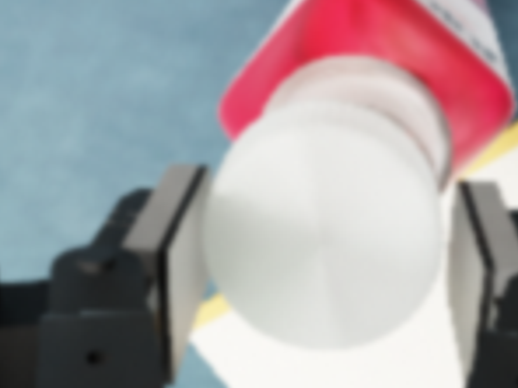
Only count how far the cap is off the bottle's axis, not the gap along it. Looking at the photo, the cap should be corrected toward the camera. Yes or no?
Yes
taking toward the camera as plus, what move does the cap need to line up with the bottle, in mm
+2 mm
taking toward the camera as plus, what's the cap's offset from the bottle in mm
-2 mm
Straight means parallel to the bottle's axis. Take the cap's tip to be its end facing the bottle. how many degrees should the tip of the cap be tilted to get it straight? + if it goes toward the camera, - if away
+5.8°
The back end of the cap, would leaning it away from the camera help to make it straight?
Yes
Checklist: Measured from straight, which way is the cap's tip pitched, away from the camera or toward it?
The tip is pitched 5.8° away from the camera.
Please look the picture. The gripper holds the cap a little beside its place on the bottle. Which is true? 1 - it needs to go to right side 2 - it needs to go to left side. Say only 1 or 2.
1
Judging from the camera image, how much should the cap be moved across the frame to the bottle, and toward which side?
3 mm toward the right
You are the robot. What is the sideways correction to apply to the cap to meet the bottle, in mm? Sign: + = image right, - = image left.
+3 mm
